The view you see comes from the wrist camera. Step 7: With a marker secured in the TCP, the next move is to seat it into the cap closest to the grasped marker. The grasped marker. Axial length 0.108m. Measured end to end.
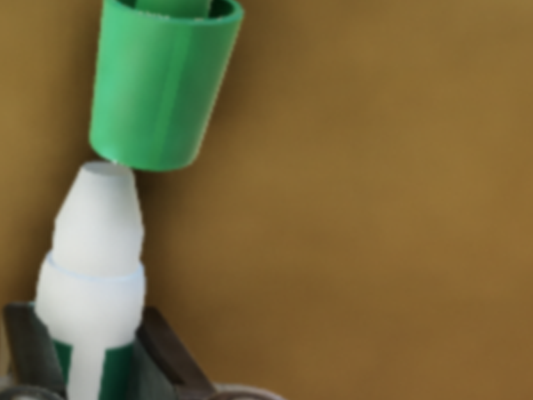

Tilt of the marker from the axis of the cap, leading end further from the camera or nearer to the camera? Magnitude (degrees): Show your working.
Leading end at [107, 168]
30 mm back along its center line: [84, 332]
If it were straight, that would be at [77, 318]
The difference has a component of 14.2 px nearer to the camera
At about 3.18 px/mm, that's 14.2 / 3.18 = 4.5 mm
Its tail end leans asin(4.5 / 30) = 9° that way, so its leading end points further from the camera
So: further, 9°

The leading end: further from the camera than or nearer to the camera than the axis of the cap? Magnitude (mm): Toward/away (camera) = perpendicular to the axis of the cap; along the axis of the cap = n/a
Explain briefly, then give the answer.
Leading end at [107, 168], cap at [142, 147]
Gap along the axis ≈ 6.3 mm
Pushed straight in, it lands at [114, 133]
Its miss has a component of 9.7 px further from the camera
Scale that way ≈ 2.51 px/mm
Offset = 9.7 / 2.51 = 3.9 mm
So: further, 3.9 mm

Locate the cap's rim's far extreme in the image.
[145, 129]
